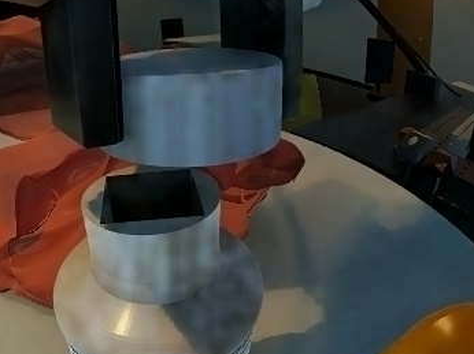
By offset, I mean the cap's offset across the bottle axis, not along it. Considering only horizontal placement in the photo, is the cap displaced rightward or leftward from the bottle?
It's displaced rightward.

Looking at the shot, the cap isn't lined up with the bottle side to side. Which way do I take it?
Left

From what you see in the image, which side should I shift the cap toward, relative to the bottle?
The left

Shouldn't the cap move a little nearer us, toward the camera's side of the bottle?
Yes

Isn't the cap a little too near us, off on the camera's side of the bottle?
No
